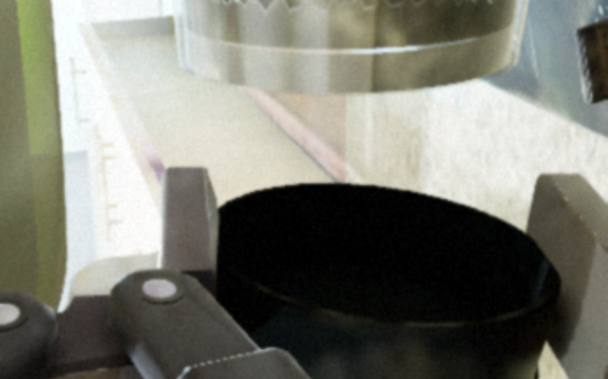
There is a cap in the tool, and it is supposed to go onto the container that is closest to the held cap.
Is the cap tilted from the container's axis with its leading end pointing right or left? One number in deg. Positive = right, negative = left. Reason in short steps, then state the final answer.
Leading end at [377, 243]
10 mm back along its center line: [368, 301]
If it were straight, that would be at [375, 302]
The difference has a component of 7.5 px left
At about 6.43 px/mm, that's 7.5 / 6.43 = 1.2 mm
Its rear end leans asin(1.2 / 10) = 7° that way, so its leading end points right
Answer: +7

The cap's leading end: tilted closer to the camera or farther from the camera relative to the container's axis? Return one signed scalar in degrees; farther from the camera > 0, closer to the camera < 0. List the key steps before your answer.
Leading end at [377, 243]
10 mm back along its center line: [368, 301]
If it were straight, that would be at [375, 302]
The difference has a component of 0.5 px farther from the camera
At about 2.65 px/mm, that's 0.5 / 2.65 = 0.2 mm
Its rear end leans asin(0.2 / 10) = 1° that way, so its leading end points closer to the camera
Answer: -1

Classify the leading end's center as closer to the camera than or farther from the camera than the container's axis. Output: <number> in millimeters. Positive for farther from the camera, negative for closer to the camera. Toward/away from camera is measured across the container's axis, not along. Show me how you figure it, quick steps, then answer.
Leading end at [377, 243], container at [344, 57]
Gap along the axis ≈ 28.7 mm
Pushed straight on, it lands at [381, 58]
Its miss has a component of 2.1 px closer to the camera
Scale that way ≈ 1.41 px/mm
Offset = 2.1 / 1.41 = 1.5 mm
Answer: -1.5
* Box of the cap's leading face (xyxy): [200, 181, 562, 328]
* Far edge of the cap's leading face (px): [376, 184]
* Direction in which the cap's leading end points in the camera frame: [0.05, -0.91, -0.42]
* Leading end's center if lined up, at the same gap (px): [341, 239]
